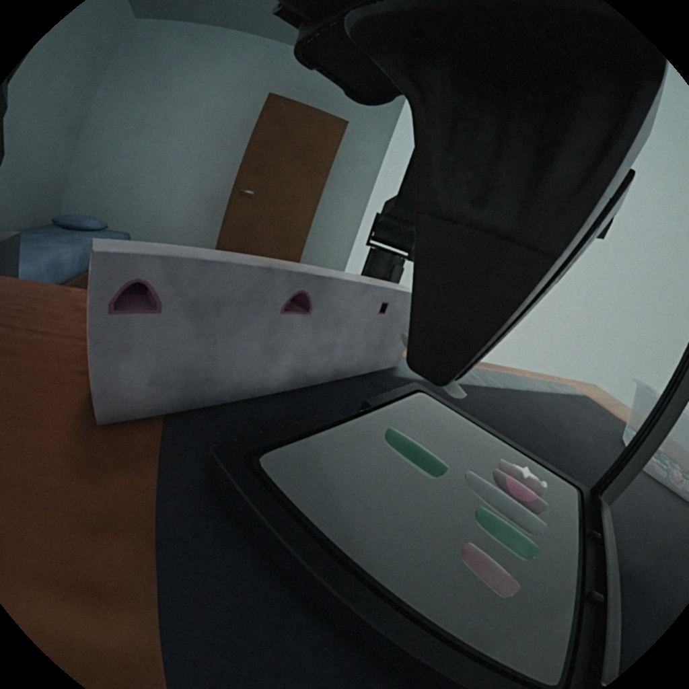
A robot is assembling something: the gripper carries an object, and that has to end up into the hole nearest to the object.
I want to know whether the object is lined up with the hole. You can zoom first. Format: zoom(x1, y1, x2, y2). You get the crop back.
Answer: zoom(230, 60, 560, 390)
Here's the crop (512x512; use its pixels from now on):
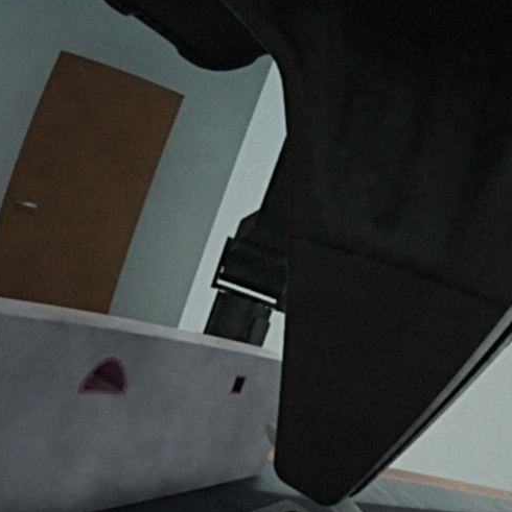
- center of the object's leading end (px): [267, 424]
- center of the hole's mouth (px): [107, 375]
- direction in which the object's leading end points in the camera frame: [-0.60, -0.67, 0.45]
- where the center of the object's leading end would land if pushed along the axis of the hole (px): [132, 355]
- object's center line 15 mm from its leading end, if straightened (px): [347, 468]
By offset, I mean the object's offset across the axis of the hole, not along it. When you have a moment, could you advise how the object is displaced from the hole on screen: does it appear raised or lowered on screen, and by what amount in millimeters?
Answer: Raised, 5.7 mm
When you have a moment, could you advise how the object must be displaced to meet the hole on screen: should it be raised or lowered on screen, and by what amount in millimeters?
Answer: Lowered, 5.7 mm
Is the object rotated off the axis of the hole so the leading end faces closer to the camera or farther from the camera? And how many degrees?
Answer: closer, 4°
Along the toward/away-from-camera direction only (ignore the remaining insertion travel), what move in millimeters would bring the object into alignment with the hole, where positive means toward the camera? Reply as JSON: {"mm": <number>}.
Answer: {"mm": 3.5}
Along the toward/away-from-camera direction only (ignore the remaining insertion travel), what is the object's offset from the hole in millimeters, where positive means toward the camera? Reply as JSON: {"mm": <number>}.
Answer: {"mm": -3.5}
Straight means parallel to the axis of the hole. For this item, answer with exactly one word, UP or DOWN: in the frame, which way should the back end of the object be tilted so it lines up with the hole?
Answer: UP
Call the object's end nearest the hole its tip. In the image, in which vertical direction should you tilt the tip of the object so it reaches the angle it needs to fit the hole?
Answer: Down
